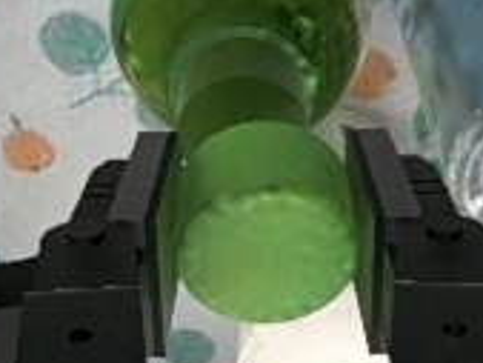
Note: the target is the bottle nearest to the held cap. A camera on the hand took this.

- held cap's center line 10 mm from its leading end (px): [265, 230]
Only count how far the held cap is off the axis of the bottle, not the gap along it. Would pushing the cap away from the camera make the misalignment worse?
No
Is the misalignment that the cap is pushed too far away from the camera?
No
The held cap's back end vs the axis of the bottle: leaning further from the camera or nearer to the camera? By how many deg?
further, 1 deg
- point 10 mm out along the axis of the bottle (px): [243, 164]
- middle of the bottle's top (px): [243, 136]
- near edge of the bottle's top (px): [240, 76]
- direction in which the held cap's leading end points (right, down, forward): [-0.06, -0.42, 0.91]
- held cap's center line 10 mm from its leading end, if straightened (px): [264, 229]
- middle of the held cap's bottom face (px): [263, 193]
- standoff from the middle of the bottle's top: 23.4 mm
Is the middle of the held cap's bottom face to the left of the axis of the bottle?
no
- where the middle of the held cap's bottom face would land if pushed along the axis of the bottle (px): [259, 123]
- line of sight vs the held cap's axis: 36 deg
